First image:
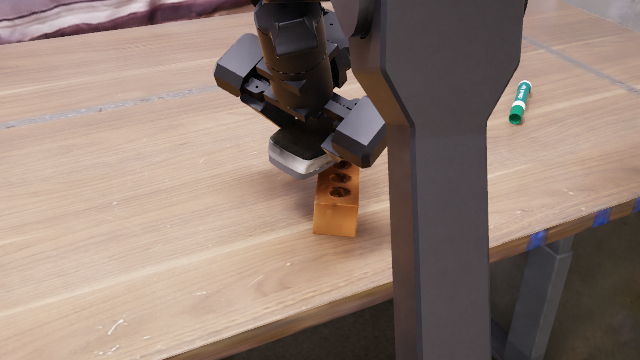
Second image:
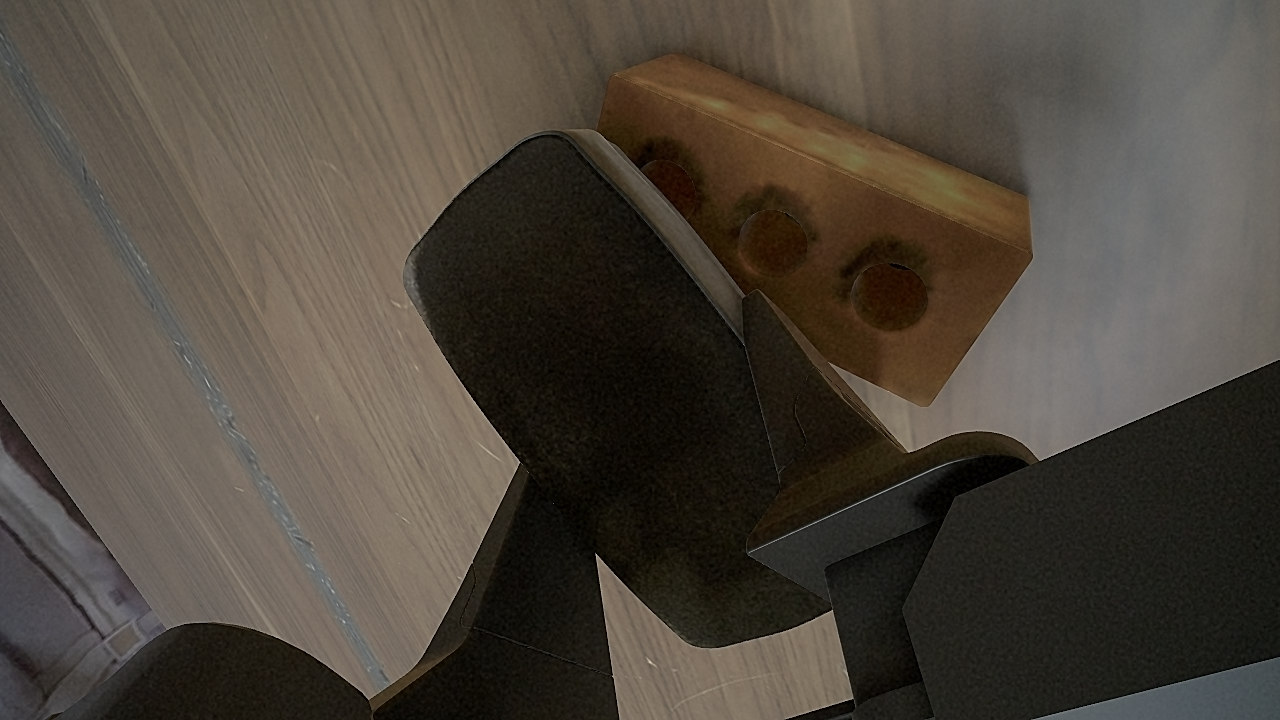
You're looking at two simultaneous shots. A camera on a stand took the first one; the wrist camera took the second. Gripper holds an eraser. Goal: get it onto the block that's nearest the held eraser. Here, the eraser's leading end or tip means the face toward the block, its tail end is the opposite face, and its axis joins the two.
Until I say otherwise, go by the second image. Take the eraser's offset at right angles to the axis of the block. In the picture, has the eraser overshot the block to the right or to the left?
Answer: It has overshot to the left.
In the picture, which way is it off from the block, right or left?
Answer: left
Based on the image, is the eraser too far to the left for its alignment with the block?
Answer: Yes
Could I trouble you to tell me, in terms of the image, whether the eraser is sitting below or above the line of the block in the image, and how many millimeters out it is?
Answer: Below, 26.2 mm
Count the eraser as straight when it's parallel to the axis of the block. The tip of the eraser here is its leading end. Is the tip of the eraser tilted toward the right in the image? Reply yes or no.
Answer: no
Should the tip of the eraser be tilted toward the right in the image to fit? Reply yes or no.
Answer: yes
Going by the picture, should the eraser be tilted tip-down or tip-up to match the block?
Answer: tip-up
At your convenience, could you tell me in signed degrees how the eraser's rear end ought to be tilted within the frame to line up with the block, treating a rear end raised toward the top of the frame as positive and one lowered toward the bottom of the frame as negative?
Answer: -8.3°
